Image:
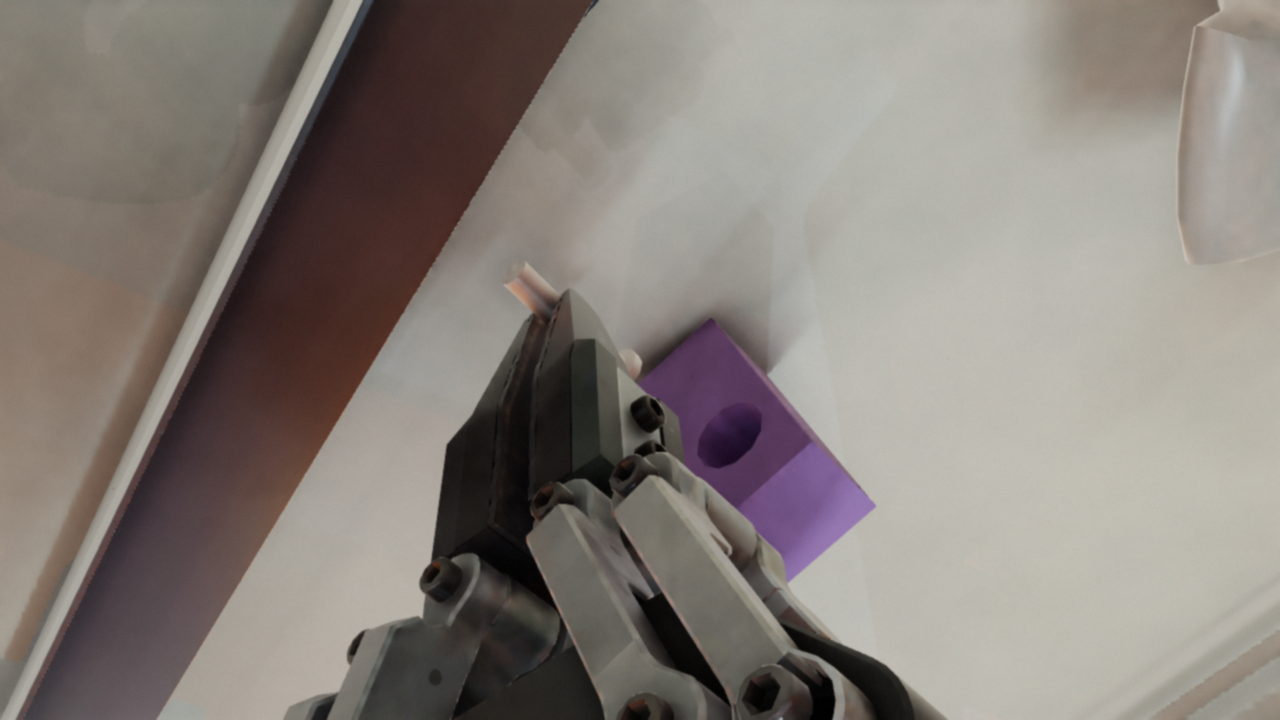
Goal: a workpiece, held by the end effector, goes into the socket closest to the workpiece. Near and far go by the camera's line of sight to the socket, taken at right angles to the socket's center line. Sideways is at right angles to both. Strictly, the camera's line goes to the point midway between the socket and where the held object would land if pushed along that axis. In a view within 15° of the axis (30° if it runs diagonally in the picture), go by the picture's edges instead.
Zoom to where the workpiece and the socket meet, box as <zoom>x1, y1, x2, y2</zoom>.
<zoom>480, 200, 860, 580</zoom>
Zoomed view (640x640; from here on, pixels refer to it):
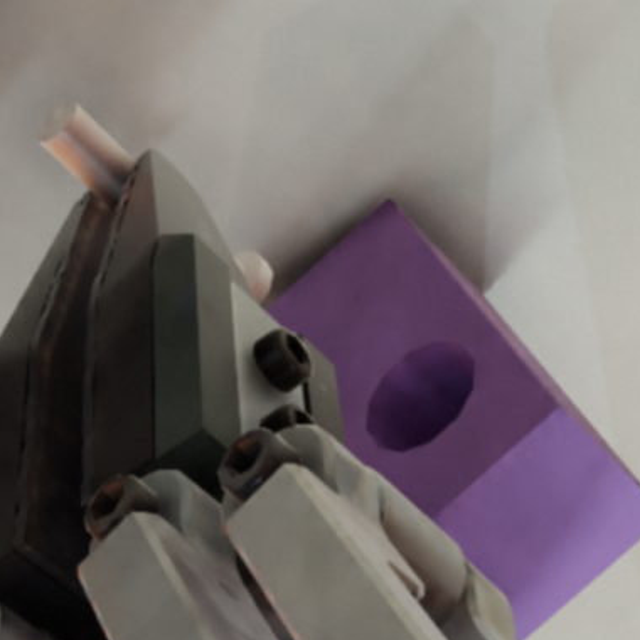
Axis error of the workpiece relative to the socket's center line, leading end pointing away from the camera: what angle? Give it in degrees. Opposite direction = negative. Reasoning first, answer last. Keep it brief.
Leading end at (238, 296)
30 mm back along its center line: (56, 121)
If it were straight, that would be at (56, 129)
The difference has a component of 5.4 px farther from the camera
At about 3.95 px/mm, that's 5.4 / 3.95 = 1.4 mm
Its rear end leans asin(1.4 / 30) = 3° that way, so its leading end points closer to the camera
So: -3
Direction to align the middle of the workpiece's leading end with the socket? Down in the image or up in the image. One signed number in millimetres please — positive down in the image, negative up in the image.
-6.0
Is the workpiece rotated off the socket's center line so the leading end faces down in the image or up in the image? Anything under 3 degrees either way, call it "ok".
ok
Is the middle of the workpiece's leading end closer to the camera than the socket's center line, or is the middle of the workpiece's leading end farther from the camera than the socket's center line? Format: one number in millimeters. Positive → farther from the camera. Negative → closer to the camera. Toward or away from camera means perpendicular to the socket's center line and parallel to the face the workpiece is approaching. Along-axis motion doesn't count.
2.1
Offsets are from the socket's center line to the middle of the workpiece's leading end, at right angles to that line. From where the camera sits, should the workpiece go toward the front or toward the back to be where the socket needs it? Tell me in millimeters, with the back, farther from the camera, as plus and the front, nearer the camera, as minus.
-2.1 mm
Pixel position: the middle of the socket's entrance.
(419, 395)
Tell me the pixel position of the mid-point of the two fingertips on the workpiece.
(138, 179)
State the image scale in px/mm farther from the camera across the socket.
5.2
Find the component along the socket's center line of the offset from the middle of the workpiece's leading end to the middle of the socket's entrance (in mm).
26.8
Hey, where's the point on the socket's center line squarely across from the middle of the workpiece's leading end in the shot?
(282, 264)
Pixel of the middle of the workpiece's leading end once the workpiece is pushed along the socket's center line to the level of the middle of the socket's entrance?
(377, 424)
